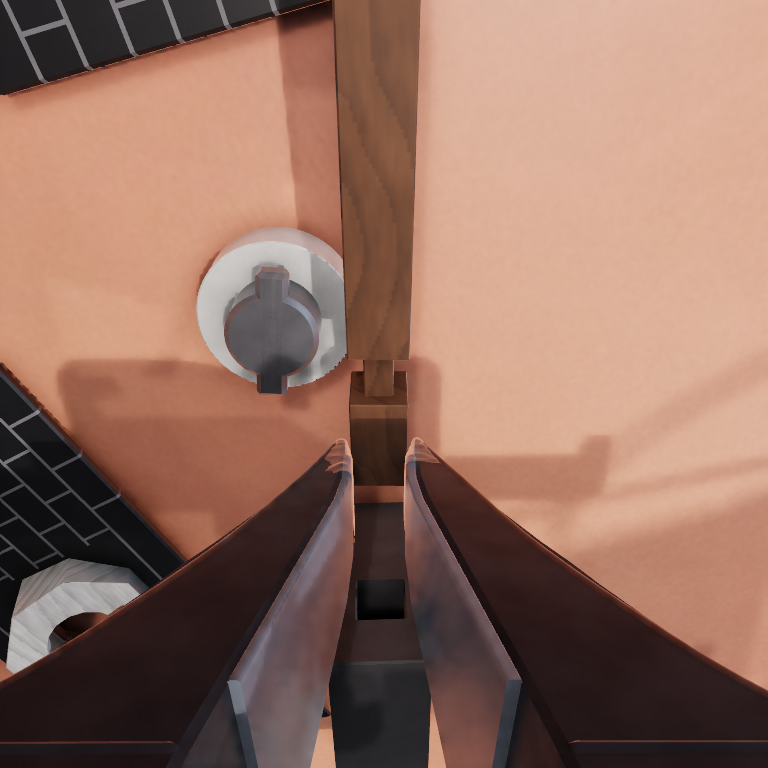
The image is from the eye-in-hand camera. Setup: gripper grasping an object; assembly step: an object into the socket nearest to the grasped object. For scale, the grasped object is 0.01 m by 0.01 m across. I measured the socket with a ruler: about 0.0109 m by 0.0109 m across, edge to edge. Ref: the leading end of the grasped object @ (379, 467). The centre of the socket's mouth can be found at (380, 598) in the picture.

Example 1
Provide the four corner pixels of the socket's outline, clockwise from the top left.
(355, 580), (404, 578), (407, 618), (355, 620)
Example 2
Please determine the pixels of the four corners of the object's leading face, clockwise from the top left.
(354, 449), (404, 450), (405, 487), (352, 486)
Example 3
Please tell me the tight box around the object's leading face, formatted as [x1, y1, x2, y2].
[352, 449, 405, 487]
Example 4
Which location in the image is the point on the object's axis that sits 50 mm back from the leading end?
(377, 221)
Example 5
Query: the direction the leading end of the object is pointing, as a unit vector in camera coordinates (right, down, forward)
[0.00, 0.79, 0.61]
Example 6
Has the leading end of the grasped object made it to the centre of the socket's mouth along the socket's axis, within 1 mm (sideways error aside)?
No
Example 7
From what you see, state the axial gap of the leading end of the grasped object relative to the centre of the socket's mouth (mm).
34.3 mm
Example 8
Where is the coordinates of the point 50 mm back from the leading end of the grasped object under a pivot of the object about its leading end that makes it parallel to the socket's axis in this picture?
(373, 207)
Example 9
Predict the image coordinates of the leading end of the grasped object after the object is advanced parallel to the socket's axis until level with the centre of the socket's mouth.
(381, 593)
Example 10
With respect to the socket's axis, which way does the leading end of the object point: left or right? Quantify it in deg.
Left, 0.6 degrees
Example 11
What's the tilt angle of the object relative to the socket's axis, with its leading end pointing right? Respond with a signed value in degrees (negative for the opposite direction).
-0.6
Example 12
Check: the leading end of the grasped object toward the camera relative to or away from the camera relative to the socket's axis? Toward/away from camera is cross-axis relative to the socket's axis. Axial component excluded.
Away
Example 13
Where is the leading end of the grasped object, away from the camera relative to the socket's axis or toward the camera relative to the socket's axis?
Away
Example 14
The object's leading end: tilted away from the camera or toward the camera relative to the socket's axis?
Away
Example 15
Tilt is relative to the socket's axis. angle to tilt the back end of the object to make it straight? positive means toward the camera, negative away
-7.3°
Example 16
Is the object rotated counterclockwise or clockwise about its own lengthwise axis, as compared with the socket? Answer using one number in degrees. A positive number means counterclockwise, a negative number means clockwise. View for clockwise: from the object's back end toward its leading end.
-1.9
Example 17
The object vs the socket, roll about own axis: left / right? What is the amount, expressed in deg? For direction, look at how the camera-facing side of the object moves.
Left, 1.9 degrees
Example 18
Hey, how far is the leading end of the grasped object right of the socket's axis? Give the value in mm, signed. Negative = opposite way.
0.3
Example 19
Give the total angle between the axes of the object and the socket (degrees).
7.3 degrees
